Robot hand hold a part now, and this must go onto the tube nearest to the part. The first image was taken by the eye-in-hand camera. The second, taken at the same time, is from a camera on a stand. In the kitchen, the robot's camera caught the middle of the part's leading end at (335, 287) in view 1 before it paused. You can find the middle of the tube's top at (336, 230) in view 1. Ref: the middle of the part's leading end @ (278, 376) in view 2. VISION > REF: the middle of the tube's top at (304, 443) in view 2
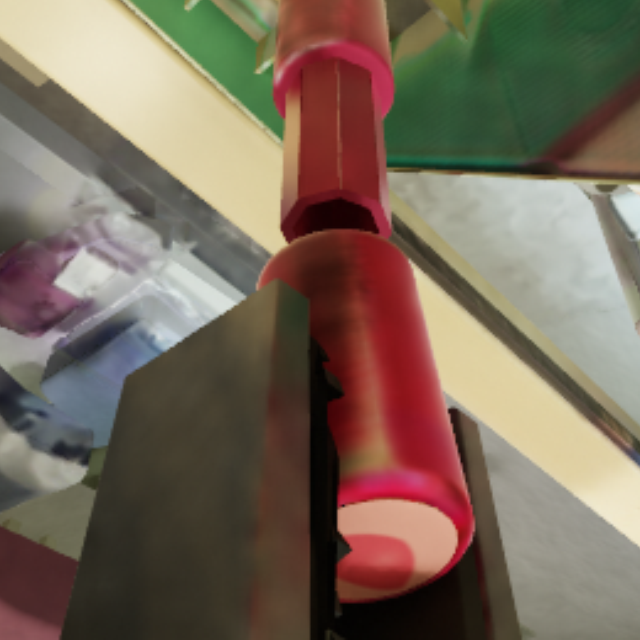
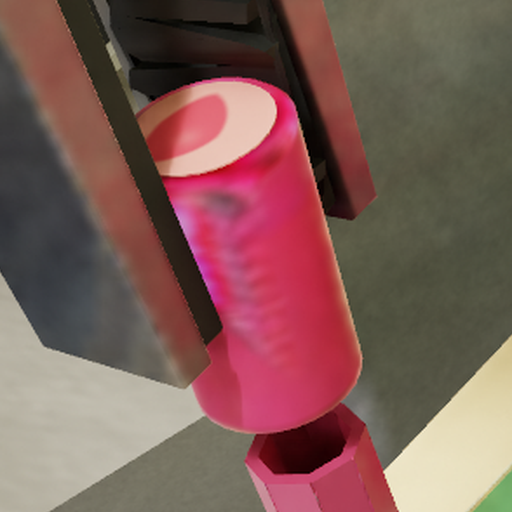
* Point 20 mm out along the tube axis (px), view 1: (339, 373)
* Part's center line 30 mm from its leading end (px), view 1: (372, 549)
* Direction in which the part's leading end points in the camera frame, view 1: [-0.13, -0.57, 0.81]
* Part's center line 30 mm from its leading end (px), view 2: (200, 128)
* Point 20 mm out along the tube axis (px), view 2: (241, 291)
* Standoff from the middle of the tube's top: 8.9 mm
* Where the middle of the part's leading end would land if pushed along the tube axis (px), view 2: (305, 441)
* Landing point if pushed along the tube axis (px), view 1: (334, 229)

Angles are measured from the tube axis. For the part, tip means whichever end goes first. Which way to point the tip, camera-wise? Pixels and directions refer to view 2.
Toward the camera.

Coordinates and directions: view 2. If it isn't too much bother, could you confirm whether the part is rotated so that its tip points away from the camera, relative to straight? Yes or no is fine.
Yes

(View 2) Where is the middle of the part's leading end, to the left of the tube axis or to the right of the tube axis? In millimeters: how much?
Right, 0.2 mm

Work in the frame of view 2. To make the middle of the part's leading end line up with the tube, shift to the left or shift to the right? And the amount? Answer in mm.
Left, 0.2 mm
